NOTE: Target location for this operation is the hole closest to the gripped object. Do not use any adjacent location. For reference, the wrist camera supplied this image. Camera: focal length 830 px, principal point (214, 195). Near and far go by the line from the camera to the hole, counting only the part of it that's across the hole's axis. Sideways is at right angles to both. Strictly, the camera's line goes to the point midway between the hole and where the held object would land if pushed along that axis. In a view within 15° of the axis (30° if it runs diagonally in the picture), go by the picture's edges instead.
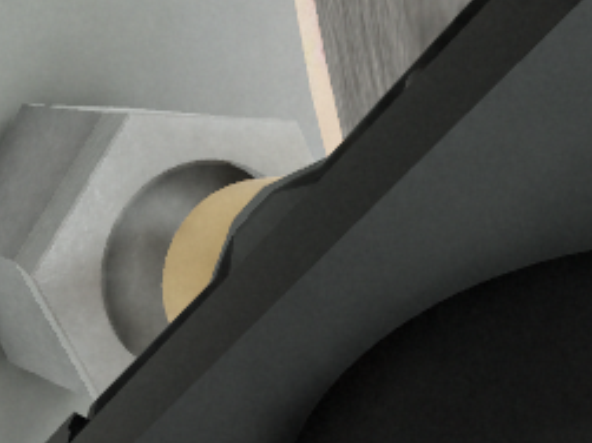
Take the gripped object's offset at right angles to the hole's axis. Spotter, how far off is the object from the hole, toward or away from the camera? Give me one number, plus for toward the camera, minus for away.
-11.2 mm
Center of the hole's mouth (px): (210, 271)
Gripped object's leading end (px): (254, 277)
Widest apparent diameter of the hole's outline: 225 px
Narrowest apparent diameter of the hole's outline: 203 px
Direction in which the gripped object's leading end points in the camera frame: [-0.38, -0.10, 0.92]
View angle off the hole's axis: 25 degrees
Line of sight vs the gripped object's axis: 28 degrees
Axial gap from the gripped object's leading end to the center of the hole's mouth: 5.8 mm
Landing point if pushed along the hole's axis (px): (246, 274)
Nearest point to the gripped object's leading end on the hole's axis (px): (218, 274)
